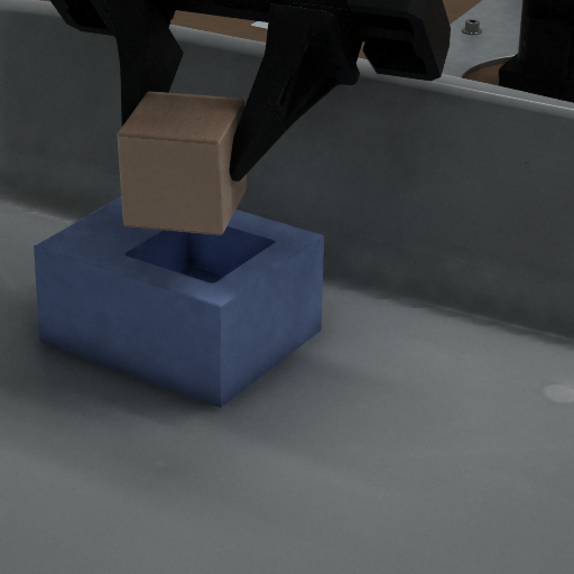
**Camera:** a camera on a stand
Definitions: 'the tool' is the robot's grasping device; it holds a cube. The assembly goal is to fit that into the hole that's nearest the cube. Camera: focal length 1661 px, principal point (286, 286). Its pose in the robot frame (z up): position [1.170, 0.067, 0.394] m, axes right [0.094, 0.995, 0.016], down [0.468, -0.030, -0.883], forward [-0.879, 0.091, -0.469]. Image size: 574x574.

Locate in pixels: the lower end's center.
(186, 208)

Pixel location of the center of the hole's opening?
(200, 247)

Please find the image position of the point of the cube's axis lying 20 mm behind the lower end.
(184, 167)

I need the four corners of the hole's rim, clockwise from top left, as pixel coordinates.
(122, 254), (188, 214), (277, 241), (213, 284)

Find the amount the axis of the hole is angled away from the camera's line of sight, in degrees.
63

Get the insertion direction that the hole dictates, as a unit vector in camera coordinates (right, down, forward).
[-0.02, 0.88, 0.47]

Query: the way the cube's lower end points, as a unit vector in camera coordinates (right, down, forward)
[0.01, 0.86, 0.50]

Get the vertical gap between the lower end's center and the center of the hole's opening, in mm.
26

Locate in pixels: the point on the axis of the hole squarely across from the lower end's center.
(200, 196)

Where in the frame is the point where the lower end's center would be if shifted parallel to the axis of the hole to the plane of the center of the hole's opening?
(187, 259)

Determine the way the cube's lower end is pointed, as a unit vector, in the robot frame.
[-0.04, 0.03, -1.00]

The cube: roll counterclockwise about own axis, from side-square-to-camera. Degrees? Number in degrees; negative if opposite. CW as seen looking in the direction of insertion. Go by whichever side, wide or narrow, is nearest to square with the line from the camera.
-17

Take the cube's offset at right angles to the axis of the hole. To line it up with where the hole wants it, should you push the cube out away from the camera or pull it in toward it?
Push out

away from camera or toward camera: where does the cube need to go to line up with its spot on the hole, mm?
away from camera, 12 mm

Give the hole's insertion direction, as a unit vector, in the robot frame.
[0.00, 0.00, -1.00]

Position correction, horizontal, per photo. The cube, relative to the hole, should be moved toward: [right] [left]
Right

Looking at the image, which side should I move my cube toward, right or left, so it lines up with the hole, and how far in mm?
Right, 6 mm

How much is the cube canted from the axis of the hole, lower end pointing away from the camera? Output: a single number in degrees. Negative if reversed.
2

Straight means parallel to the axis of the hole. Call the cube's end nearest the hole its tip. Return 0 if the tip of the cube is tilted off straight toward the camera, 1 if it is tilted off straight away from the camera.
1

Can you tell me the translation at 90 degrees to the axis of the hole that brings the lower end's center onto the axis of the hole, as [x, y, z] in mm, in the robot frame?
[-11.6, 6.6, 0.0]

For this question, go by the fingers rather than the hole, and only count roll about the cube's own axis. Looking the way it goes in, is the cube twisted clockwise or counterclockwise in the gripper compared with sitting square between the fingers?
It's twisted counterclockwise in the gripper.

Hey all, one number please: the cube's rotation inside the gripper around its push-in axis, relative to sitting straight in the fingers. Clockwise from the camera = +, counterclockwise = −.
-9°

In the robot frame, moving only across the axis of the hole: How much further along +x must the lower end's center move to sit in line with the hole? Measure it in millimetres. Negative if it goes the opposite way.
-12

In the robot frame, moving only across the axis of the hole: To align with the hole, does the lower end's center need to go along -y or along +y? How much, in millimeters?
7 mm +y

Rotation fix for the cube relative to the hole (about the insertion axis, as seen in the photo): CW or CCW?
CW
